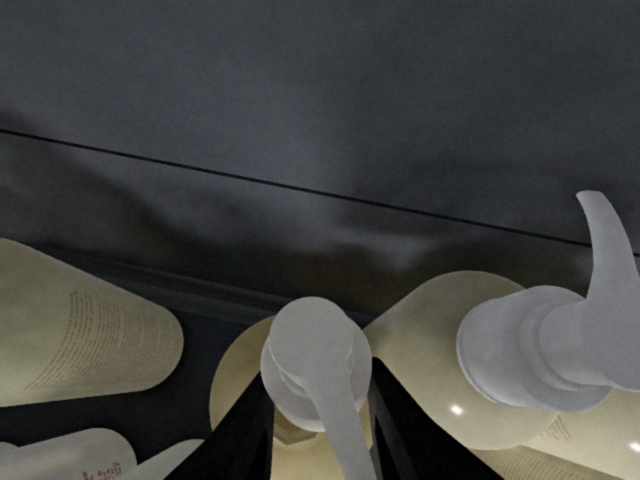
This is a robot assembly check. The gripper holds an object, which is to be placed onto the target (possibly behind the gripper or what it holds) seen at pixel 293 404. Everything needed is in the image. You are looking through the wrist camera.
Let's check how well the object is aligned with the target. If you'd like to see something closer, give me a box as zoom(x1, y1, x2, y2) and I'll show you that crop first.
zoom(180, 230, 430, 480)
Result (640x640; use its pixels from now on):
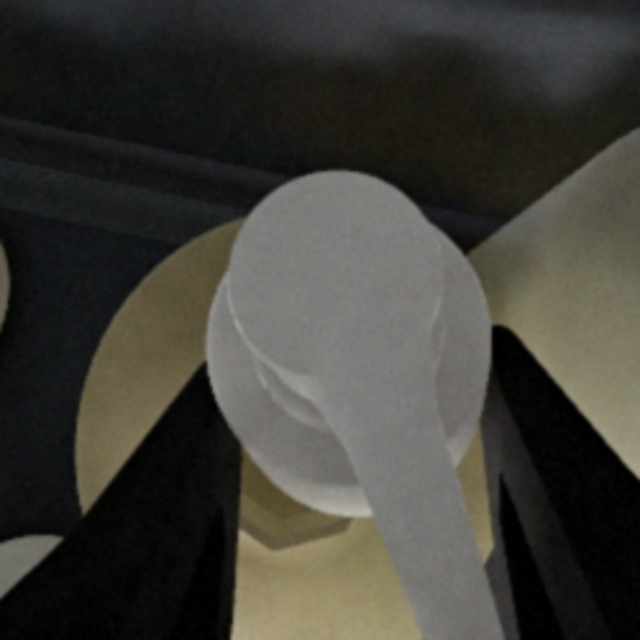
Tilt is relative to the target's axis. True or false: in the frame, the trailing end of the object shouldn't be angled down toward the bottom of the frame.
False
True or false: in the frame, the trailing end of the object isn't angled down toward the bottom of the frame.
True
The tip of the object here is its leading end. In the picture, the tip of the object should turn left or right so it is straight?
left
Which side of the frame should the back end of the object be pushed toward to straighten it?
Right
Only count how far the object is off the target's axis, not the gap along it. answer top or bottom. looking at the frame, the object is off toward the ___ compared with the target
top
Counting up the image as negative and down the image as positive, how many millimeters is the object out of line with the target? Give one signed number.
-8.8 mm
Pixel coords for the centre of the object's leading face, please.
(358, 377)
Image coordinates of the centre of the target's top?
(289, 447)
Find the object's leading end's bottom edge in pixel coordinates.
(356, 516)
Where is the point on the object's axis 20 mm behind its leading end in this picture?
(348, 331)
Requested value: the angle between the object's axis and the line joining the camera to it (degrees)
13
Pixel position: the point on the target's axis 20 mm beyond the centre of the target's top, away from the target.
(283, 462)
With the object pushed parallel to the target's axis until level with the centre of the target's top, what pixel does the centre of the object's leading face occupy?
(354, 375)
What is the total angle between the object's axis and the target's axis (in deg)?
14
